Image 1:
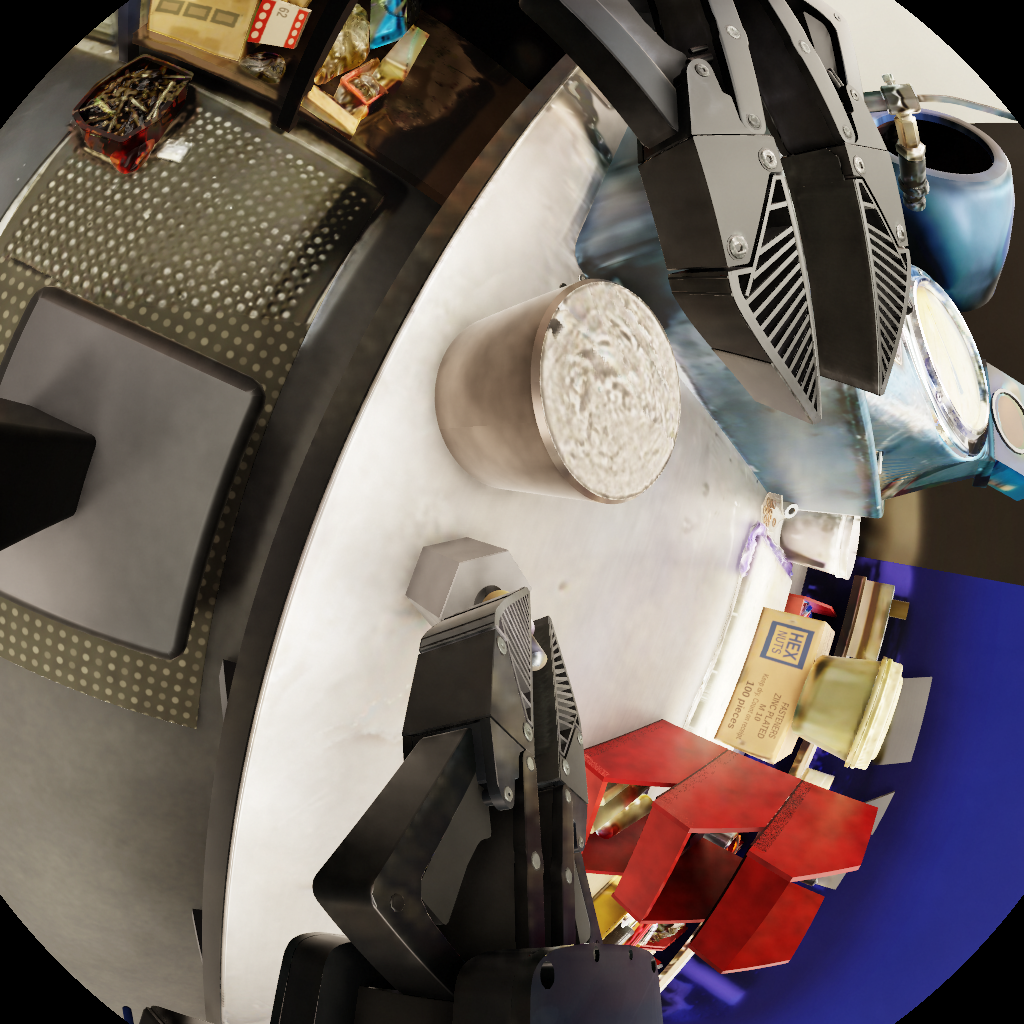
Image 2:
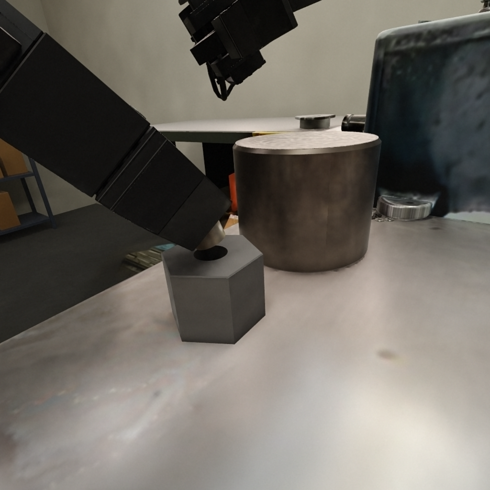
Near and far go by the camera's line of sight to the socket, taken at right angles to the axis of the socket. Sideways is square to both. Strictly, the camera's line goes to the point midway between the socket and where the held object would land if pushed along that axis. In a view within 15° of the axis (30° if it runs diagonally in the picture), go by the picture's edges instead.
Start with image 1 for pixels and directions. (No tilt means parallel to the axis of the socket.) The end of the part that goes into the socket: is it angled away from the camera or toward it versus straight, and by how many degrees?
Away from the camera, 10.2°
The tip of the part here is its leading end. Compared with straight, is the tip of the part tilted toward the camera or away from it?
The tip is tilted 10.2° away from the camera.
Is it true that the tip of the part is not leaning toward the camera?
Yes
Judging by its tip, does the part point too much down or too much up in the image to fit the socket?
up
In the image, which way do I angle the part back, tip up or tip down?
Tip down
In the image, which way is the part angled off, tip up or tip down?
Tip up
